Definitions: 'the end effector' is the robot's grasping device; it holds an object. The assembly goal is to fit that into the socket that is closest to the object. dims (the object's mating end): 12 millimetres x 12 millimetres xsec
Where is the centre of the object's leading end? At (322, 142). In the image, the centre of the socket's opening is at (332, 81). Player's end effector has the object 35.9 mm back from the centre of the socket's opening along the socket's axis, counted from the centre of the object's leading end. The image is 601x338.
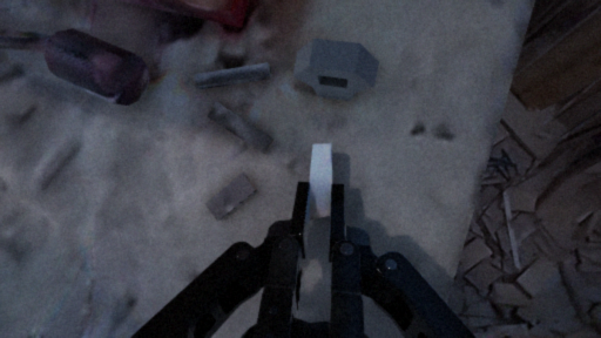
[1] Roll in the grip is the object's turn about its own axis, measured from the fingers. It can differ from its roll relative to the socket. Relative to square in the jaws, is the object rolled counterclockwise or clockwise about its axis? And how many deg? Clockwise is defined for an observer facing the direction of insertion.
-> clockwise, 1°
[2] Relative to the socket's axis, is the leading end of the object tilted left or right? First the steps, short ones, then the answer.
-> Leading end at (322, 142)
30 mm back along its center line: (320, 193)
If it were straight, that would be at (313, 193)
The difference has a component of 7.3 px right
At about 1.72 px/mm, that's 7.3 / 1.72 = 4.2 mm
Its tail end leans asin(4.2 / 30) = 8° that way, so its leading end points left
=> left
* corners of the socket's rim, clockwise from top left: (317, 75), (347, 79), (347, 88), (319, 84)
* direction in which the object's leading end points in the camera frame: [0.03, -0.99, -0.12]
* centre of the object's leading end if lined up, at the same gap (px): (322, 142)
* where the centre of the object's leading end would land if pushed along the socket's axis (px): (333, 81)
